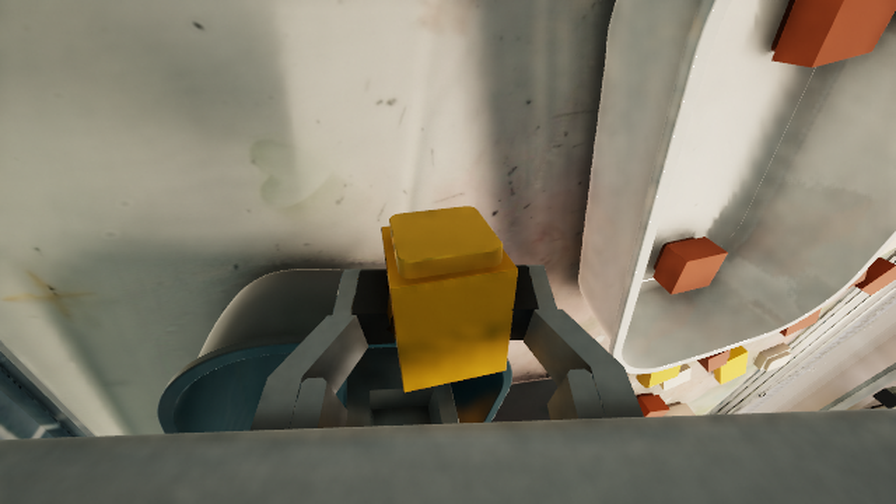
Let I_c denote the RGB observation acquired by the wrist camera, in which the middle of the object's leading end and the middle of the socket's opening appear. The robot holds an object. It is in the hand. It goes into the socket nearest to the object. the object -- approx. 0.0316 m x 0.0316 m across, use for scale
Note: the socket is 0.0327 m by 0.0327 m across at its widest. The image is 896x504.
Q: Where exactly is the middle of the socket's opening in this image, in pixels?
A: x=406, y=421
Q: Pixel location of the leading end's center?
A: x=444, y=342
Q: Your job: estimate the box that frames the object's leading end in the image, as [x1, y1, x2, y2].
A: [393, 304, 506, 392]
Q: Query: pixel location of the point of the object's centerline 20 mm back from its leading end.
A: x=443, y=296
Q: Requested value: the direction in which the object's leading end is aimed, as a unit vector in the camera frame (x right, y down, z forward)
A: [0.01, 0.85, 0.53]
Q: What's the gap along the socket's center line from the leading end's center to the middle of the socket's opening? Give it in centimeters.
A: 6.43 cm
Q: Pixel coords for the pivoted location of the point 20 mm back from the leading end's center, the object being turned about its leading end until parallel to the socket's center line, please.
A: x=459, y=299
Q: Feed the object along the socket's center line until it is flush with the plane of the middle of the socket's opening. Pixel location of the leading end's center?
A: x=411, y=435
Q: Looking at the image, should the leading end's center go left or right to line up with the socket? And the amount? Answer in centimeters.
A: Left, 0.40 cm
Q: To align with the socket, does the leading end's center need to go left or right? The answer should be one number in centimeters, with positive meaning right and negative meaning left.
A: -0.40
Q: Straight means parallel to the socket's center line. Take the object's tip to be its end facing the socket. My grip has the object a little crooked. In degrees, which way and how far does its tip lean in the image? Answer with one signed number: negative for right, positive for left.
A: -15°
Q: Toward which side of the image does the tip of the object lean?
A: Right
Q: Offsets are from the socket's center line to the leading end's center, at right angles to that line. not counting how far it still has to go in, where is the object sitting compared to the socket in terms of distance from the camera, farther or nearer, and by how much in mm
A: nearer, 5.4 mm
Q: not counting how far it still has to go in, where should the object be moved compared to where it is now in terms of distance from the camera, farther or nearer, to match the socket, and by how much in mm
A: farther, 5.4 mm
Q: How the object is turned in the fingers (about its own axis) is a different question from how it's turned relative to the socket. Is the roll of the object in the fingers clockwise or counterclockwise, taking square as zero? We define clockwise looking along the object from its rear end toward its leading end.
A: Counterclockwise
